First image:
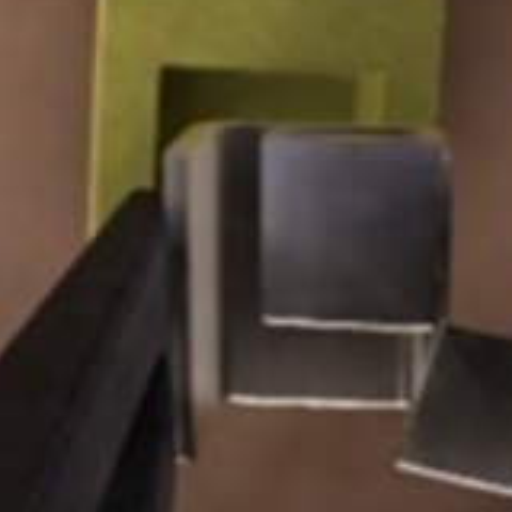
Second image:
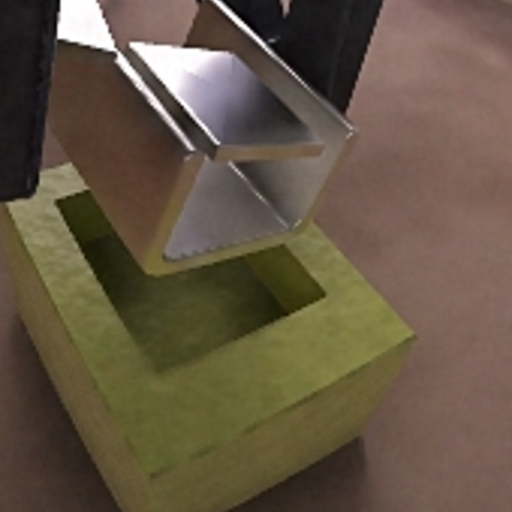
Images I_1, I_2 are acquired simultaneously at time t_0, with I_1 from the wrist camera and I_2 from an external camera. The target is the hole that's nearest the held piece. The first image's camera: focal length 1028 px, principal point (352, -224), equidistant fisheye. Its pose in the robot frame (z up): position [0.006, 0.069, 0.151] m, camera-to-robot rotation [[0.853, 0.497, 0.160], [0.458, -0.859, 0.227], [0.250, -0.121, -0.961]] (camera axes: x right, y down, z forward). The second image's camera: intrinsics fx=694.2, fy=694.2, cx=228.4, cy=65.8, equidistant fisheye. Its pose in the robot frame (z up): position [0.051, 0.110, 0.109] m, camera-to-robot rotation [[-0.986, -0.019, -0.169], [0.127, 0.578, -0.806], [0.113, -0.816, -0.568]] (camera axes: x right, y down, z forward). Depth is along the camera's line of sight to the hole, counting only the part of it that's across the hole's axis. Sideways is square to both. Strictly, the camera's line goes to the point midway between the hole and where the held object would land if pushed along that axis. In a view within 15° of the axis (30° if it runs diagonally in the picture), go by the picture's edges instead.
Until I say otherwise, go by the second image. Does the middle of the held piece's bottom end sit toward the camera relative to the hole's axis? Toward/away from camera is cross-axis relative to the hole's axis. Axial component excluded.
no
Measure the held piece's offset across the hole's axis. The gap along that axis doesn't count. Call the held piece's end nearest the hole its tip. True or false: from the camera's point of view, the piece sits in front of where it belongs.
False
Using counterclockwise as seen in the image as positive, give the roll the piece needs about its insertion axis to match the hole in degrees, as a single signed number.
-3
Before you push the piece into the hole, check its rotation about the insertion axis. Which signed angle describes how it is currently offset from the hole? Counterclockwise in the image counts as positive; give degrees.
+3°
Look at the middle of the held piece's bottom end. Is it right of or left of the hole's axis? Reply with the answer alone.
left
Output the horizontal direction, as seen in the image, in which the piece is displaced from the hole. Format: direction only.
left
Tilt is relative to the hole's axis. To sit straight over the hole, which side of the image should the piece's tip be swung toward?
Right
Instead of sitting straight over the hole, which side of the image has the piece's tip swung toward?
Left
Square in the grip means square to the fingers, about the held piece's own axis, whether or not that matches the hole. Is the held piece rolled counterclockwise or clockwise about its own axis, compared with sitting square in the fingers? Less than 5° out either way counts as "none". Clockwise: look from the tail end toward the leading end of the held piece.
none
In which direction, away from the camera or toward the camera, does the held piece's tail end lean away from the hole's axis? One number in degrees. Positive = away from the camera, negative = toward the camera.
7
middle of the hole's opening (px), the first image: (266, 203)
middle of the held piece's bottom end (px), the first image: (317, 265)
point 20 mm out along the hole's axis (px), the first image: (300, 258)
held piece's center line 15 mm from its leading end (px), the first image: (308, 311)
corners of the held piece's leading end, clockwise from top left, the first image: (204, 119), (432, 124), (426, 397), (207, 391)
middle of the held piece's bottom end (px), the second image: (158, 172)
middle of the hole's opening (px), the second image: (184, 248)
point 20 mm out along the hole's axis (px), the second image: (196, 144)
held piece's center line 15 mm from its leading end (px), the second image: (196, 77)
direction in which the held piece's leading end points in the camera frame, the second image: [-0.35, 0.83, 0.43]
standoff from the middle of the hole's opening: 14 mm
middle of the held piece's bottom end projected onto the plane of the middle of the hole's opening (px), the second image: (154, 241)
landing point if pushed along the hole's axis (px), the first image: (291, 228)
